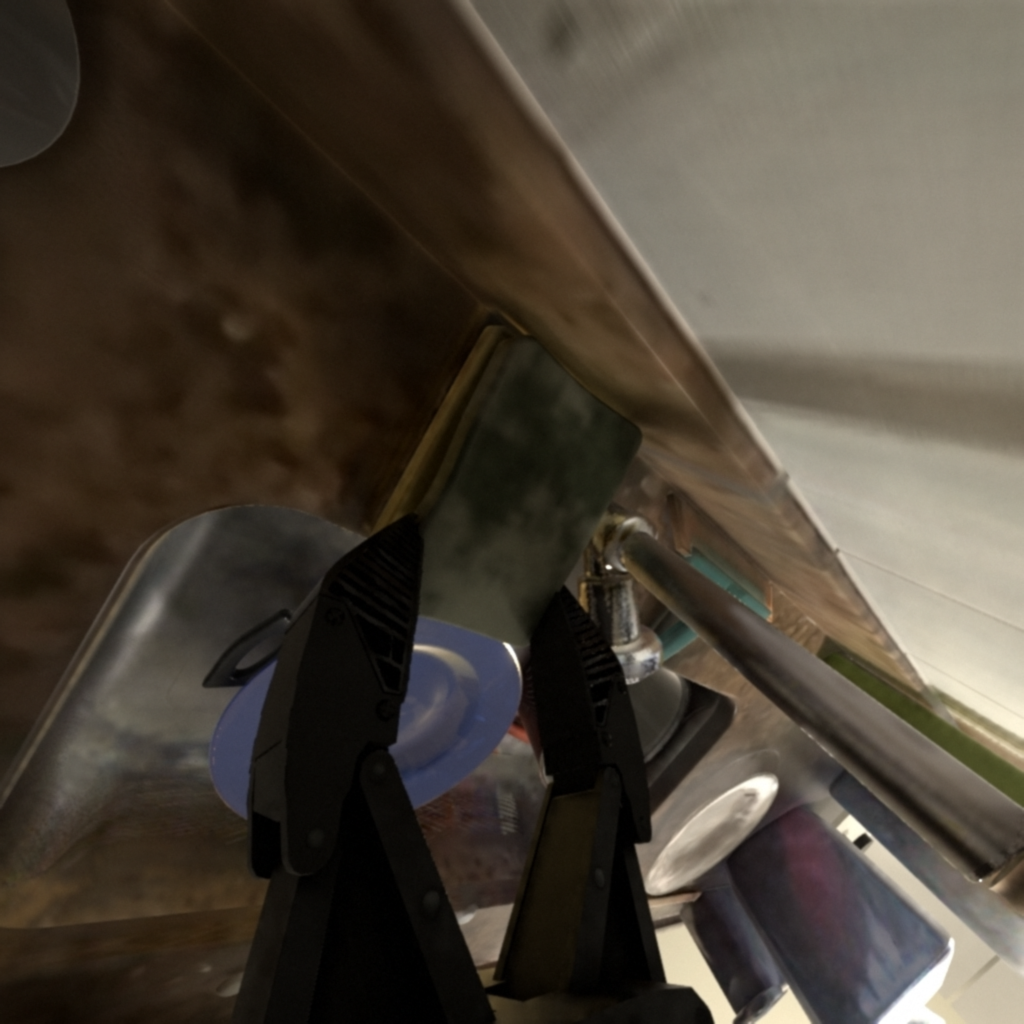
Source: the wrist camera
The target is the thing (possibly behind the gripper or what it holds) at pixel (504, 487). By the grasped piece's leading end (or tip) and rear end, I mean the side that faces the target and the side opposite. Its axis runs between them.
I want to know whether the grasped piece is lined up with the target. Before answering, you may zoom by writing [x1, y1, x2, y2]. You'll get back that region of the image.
[330, 270, 770, 710]
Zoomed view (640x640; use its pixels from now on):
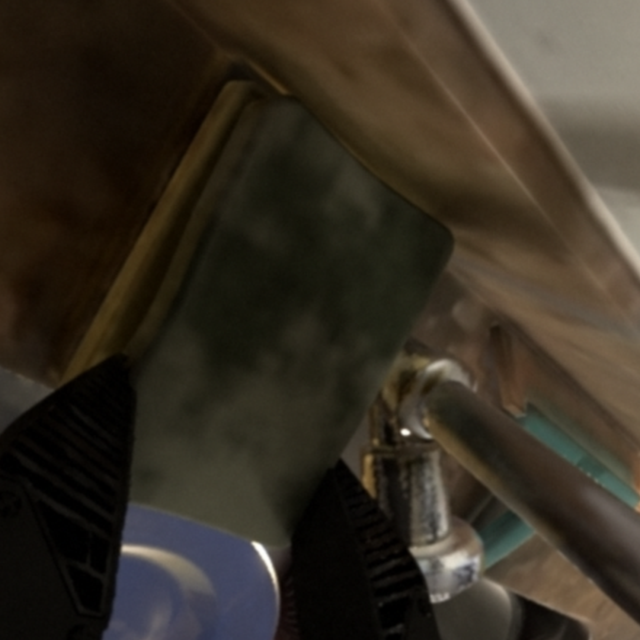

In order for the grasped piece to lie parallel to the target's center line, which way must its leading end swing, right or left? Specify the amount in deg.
right, 3°

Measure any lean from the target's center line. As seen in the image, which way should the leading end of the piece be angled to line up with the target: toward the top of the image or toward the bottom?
top

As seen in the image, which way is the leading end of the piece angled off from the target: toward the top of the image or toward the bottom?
bottom

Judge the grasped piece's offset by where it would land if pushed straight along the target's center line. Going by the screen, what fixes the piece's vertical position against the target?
Bring it higher

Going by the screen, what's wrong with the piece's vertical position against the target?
It's low

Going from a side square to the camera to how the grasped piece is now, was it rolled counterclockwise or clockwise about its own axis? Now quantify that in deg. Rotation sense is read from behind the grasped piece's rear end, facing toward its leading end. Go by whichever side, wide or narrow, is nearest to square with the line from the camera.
counterclockwise, 5°
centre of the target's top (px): (253, 315)
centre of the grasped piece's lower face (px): (256, 334)
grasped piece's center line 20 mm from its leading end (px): (287, 353)
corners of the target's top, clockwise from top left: (248, 75), (429, 222), (257, 486), (54, 422)
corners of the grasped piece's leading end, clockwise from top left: (248, 98), (418, 230), (262, 516), (63, 457)
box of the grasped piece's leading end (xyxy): [63, 98, 418, 516]
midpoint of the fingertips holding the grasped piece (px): (221, 387)
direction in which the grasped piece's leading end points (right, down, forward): [-0.43, -0.29, 0.86]
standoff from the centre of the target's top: 11.4 mm
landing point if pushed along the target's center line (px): (242, 320)
